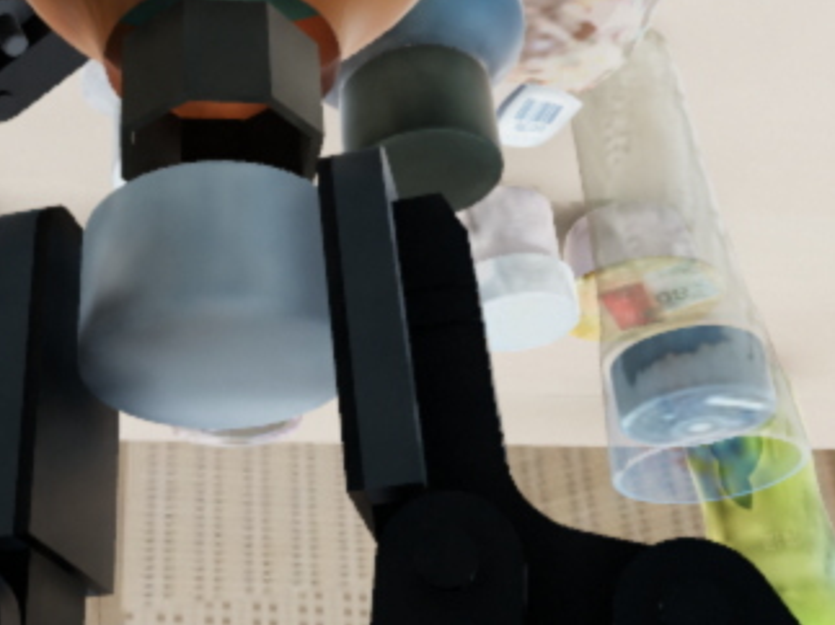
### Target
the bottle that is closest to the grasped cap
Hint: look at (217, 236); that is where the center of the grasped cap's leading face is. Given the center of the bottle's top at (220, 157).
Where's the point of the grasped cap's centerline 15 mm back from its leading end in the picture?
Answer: (220, 356)
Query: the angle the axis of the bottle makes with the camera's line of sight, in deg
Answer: 53.5 degrees
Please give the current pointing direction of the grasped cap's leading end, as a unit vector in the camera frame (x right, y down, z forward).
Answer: [-0.04, -0.85, 0.52]
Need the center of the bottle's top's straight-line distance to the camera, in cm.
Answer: 13.8 cm
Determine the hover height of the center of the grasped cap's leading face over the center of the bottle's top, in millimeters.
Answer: 9.0 mm
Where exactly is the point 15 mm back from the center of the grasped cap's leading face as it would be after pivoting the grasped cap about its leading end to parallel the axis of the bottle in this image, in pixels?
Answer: (219, 356)
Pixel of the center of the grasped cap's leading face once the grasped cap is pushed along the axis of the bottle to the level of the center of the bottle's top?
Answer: (216, 170)
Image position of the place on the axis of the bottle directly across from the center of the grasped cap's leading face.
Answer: (222, 224)
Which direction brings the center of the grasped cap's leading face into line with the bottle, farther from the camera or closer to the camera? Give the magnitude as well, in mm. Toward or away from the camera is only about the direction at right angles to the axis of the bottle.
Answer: closer, 2.3 mm
